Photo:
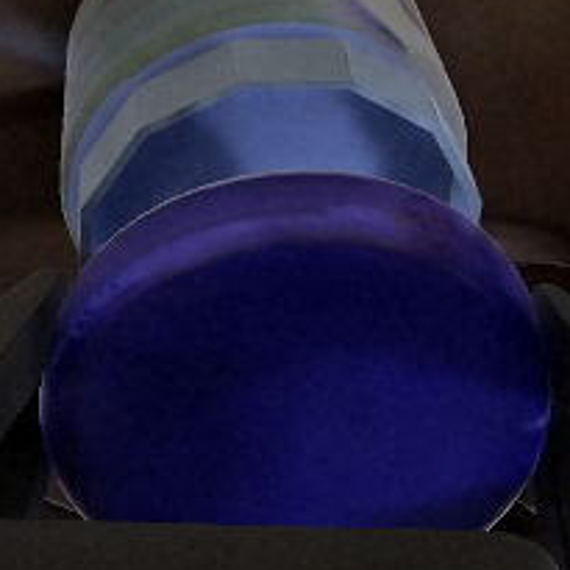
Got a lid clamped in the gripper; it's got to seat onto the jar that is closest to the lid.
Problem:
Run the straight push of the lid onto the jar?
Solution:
Not yet. Swing the lid's back end 6° to the right and 2° further from the camera, pivoting on its leading end. Shift the lid 3.6 mm nearer to the camera. Then guide it straight on.

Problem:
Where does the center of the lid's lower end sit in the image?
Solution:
(300, 355)

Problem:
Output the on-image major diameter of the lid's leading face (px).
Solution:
472 px

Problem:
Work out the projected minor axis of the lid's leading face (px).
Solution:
362 px

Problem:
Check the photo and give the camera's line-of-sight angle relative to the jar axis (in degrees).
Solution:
39°

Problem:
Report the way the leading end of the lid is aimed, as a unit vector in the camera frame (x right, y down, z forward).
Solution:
[-0.04, -0.44, 0.89]

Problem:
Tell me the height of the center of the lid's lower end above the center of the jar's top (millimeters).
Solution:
16.3 mm

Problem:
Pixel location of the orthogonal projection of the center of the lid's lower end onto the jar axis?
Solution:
(296, 333)

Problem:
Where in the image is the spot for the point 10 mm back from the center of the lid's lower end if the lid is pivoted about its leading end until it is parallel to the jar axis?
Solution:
(311, 414)

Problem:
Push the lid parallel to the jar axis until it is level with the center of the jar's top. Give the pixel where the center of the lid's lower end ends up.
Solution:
(284, 270)
